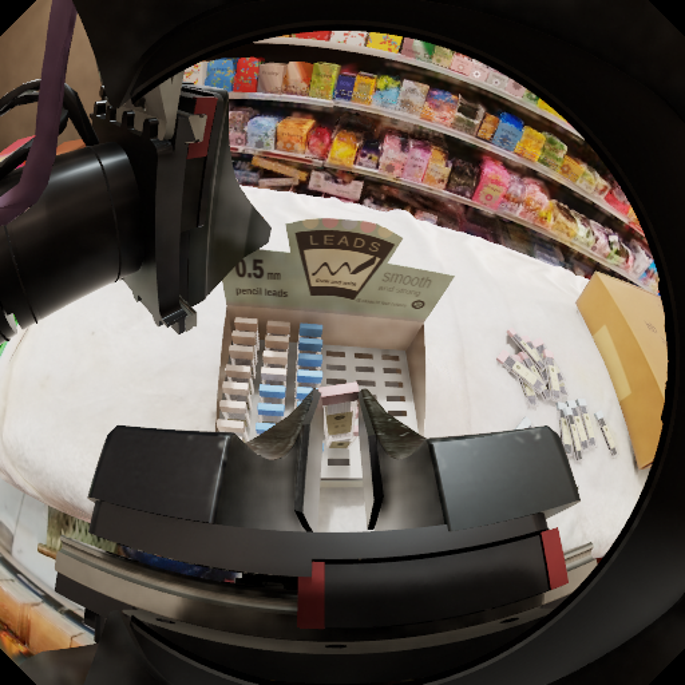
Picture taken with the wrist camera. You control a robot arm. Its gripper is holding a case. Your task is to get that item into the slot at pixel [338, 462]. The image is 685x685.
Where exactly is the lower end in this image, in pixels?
(339, 436)
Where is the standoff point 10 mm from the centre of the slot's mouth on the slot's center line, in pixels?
(341, 459)
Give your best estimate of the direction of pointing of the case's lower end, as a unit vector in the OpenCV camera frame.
[-0.01, 0.56, 0.83]
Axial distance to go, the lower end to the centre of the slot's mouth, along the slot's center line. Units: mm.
Hard to tell from this far: about 30 to 55 mm. A closer look would help.
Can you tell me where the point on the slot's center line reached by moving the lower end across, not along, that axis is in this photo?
(348, 448)
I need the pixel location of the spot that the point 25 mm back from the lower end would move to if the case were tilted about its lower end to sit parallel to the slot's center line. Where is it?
(346, 424)
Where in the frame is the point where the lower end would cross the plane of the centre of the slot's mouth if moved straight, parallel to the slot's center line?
(330, 451)
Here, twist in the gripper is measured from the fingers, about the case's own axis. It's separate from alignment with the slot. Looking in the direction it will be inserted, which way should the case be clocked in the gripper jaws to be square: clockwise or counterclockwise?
Clockwise
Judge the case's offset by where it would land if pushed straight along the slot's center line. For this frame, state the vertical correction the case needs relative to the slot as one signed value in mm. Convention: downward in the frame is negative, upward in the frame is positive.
-8.0 mm
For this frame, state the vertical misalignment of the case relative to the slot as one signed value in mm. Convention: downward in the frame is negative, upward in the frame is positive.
+8.0 mm
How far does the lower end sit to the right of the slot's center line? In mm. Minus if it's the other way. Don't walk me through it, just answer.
-6.5
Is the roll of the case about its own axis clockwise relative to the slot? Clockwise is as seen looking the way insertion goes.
No
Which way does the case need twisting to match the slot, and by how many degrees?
Clockwise, 8°
